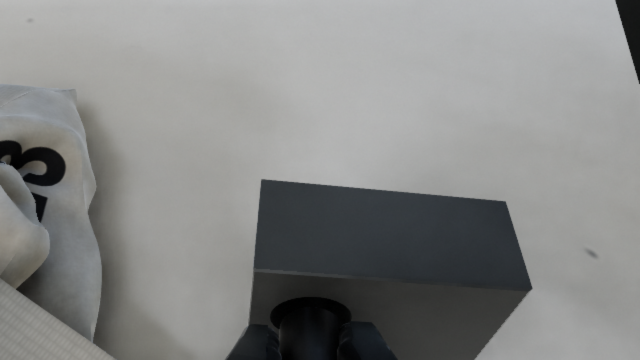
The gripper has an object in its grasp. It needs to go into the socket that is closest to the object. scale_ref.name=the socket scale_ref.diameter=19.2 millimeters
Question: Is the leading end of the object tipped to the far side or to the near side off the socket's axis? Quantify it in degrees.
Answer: 15° to the far side

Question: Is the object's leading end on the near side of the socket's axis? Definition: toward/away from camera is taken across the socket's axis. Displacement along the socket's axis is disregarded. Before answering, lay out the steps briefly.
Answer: Leading end at (311, 329), socket at (310, 318)
Gap along the axis ≈ 3.9 mm
Pushed straight in, it lands at (311, 313)
Its miss has a component of 4.2 px to the near side
Scale that way ≈ 2.1 px/mm
Offset = 4.2 / 2.1 = 2.0 mm
So: yes
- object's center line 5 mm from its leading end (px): (311, 346)
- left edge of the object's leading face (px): (279, 328)
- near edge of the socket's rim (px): (311, 296)
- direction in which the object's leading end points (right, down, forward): [0.00, -0.53, 0.85]
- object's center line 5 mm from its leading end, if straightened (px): (311, 349)
